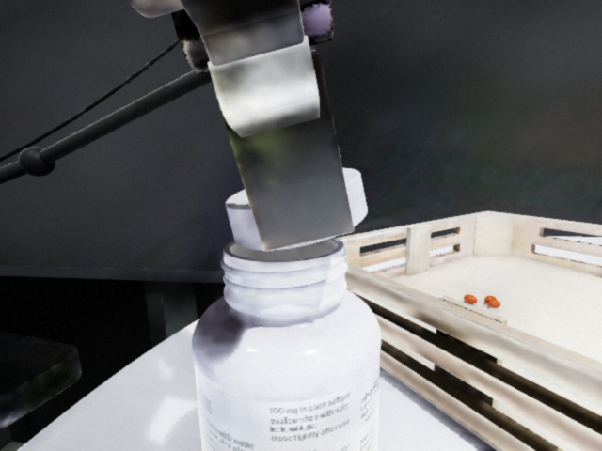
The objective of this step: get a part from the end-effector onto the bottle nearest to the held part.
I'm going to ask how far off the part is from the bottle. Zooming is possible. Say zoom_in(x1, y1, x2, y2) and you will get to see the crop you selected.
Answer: zoom_in(160, 120, 430, 390)
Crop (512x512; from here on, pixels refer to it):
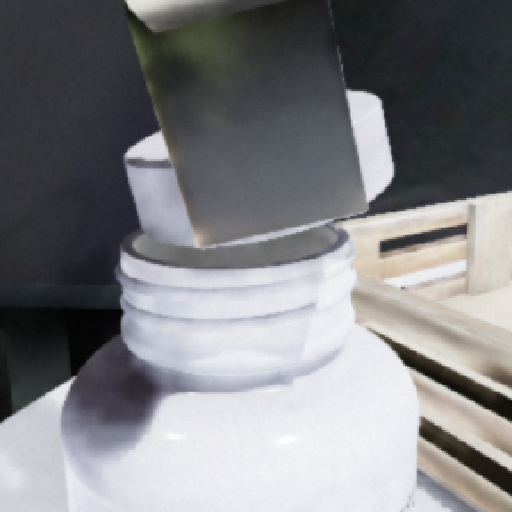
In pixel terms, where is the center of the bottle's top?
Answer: [236, 235]
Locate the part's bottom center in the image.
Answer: [266, 192]
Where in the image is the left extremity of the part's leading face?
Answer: [143, 219]
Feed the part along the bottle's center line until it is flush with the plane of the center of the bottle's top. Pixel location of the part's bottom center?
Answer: [267, 230]
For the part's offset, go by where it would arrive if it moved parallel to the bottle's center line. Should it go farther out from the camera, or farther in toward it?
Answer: Farther in toward the camera, 3 mm.
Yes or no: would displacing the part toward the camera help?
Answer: Yes
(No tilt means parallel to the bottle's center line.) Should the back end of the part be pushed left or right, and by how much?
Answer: Right, 11°
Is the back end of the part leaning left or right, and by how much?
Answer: Left, 11°
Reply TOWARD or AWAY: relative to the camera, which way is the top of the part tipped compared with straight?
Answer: TOWARD
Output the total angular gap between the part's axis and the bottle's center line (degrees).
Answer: 13°
